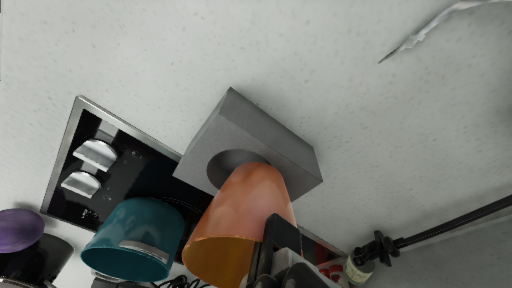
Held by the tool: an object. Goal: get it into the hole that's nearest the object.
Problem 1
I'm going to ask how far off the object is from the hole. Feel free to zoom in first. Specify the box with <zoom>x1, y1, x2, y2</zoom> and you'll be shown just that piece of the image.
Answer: <zoom>120, 88, 320, 288</zoom>
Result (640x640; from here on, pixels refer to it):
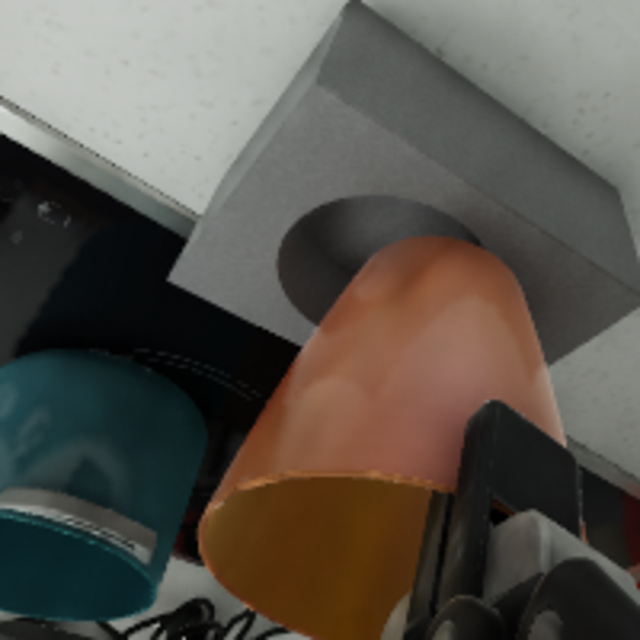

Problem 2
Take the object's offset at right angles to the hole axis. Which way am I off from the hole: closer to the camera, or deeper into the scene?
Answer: Deeper into the scene.

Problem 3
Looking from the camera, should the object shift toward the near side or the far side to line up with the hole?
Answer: Near side

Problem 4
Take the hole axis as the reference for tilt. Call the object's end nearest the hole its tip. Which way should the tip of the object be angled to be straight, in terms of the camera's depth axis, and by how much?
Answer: Toward the camera, 2°

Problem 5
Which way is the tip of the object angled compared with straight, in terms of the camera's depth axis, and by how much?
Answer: Away from the camera, 2°

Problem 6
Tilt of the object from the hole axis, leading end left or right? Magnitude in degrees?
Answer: right, 5°
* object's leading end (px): (439, 298)
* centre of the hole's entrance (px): (385, 279)
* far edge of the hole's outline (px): (380, 347)
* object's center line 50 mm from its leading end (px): (413, 451)
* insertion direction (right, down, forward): [0.05, -0.60, 0.80]
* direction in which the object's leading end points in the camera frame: [0.13, -0.57, 0.81]
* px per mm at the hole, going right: 3.3
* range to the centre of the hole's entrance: 19.0 cm
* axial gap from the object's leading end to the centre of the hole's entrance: 2.5 mm
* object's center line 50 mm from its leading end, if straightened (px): (429, 457)
